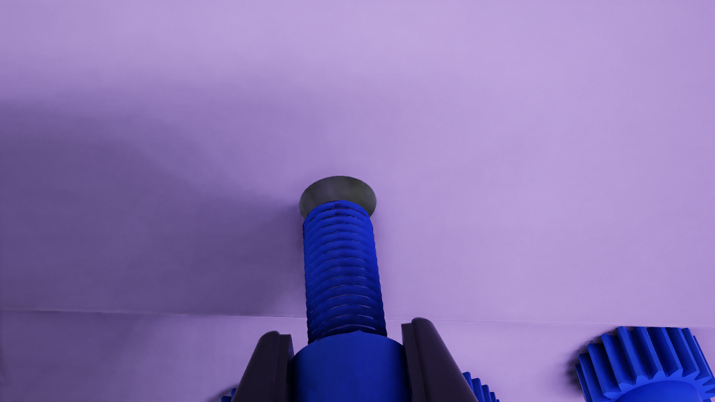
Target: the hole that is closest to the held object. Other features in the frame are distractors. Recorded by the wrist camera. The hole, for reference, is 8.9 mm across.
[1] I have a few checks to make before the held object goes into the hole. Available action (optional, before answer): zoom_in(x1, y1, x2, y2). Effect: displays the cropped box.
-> zoom_in(170, 2, 570, 402)
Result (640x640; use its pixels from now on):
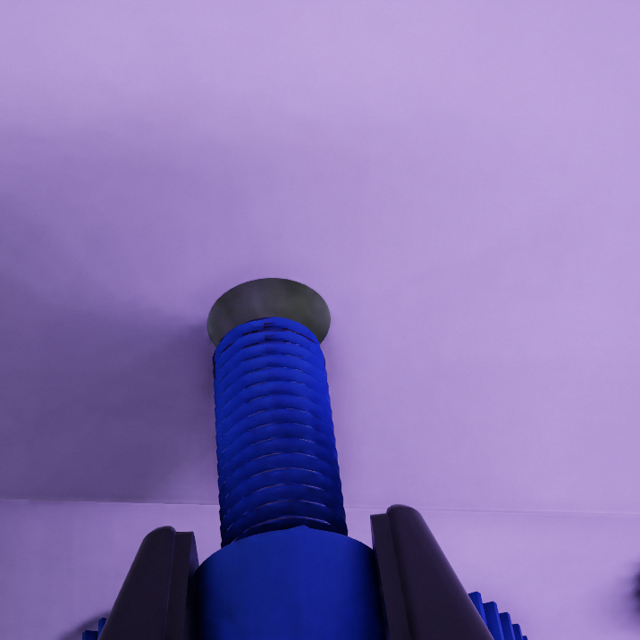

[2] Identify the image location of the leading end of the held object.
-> (268, 357)

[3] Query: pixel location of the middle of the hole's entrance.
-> (269, 324)

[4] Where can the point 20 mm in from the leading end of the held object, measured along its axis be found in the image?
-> (289, 584)

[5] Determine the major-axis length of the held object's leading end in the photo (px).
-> 112 px

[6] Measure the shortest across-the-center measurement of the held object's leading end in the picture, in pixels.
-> 77 px

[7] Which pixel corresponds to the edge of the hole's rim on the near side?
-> (265, 280)

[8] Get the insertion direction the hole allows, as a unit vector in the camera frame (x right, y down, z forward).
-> [-0.08, -0.70, 0.71]

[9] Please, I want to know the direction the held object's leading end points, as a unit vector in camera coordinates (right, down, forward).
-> [-0.08, -0.69, 0.72]

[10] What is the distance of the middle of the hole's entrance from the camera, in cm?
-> 9.2 cm

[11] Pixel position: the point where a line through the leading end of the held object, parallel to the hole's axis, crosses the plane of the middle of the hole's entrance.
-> (267, 342)

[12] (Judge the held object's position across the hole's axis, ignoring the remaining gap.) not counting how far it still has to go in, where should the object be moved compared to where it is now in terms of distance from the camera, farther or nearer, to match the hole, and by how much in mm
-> nearer, 2 mm

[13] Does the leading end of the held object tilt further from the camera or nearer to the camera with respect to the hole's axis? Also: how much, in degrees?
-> further, 1 deg

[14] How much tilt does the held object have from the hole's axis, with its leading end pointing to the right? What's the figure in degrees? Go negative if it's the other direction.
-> 0

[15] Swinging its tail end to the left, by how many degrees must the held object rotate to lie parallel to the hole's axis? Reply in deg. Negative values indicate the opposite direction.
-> 0
